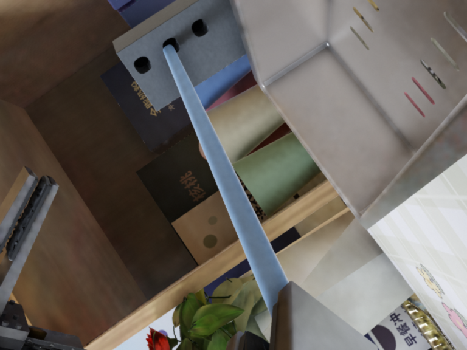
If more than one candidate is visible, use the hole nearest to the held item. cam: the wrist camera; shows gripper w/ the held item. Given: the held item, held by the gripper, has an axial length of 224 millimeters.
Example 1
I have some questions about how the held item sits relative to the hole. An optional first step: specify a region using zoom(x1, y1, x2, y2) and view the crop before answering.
zoom(120, 0, 220, 100)
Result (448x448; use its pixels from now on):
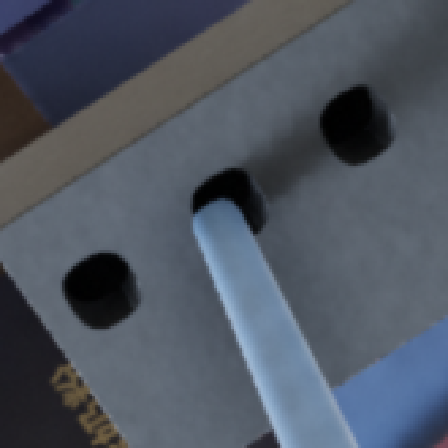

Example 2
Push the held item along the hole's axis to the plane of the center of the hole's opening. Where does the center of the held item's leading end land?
(214, 216)

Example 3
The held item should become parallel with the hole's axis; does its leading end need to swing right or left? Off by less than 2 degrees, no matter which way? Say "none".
none

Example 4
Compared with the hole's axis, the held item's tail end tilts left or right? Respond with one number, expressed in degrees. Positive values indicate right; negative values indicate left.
0.8

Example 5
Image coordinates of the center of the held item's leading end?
(217, 220)

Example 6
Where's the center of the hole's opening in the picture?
(230, 208)

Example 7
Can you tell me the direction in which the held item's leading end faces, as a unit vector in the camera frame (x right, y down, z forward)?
[-0.28, -0.60, 0.75]

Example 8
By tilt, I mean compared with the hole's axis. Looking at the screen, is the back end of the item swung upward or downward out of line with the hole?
downward

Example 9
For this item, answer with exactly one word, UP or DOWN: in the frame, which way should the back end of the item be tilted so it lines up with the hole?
UP

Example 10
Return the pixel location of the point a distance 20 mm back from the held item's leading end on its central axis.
(257, 310)

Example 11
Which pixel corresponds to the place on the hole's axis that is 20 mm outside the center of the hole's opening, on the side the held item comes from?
(267, 255)

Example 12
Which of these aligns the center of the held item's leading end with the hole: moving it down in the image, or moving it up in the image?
Up

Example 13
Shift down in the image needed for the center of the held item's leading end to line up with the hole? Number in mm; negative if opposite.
-0.8
